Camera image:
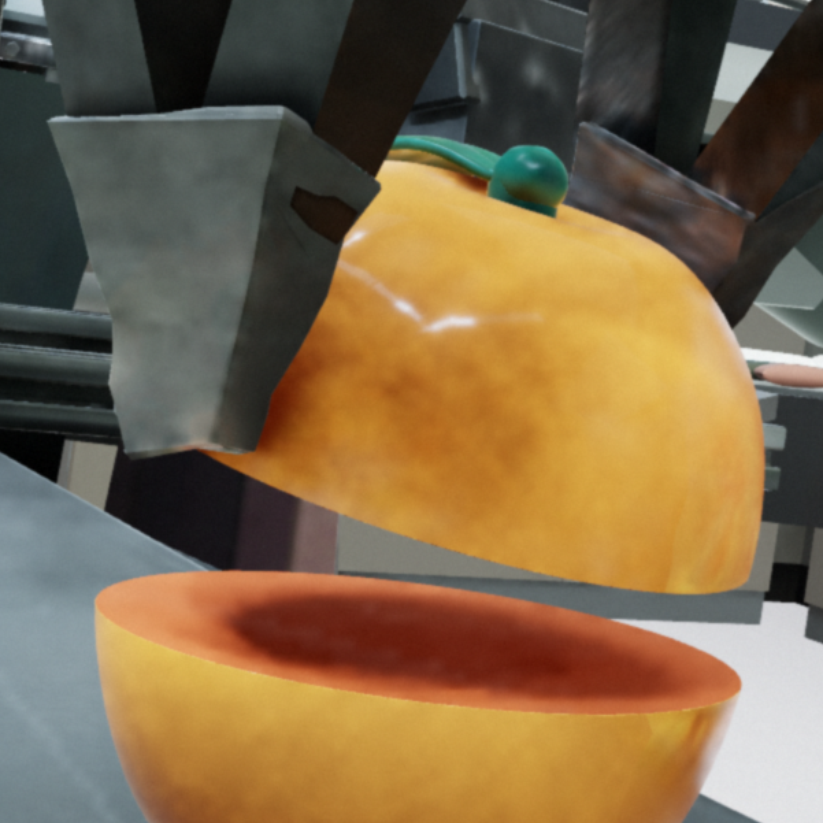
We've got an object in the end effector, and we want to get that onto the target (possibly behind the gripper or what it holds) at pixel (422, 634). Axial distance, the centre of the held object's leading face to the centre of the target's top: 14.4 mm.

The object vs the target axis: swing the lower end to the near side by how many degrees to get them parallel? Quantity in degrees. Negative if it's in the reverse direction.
5
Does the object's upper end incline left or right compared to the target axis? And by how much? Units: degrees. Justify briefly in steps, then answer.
Lower end at [440, 481]
30 mm back along its center line: [537, 173]
If it were straight, that would be at [485, 160]
The difference has a component of 53.2 px right
At about 10.89 px/mm, that's 53.2 / 10.89 = 4.9 mm
Its upper end leans asin(4.9 / 30) = 9° that way, so its lower end points left
=> 9° right
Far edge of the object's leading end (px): [452, 425]
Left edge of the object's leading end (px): [129, 386]
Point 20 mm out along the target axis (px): [452, 422]
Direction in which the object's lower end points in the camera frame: [-0.31, 0.94, 0.12]
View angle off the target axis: 80°
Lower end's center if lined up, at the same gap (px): [444, 481]
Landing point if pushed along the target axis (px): [418, 633]
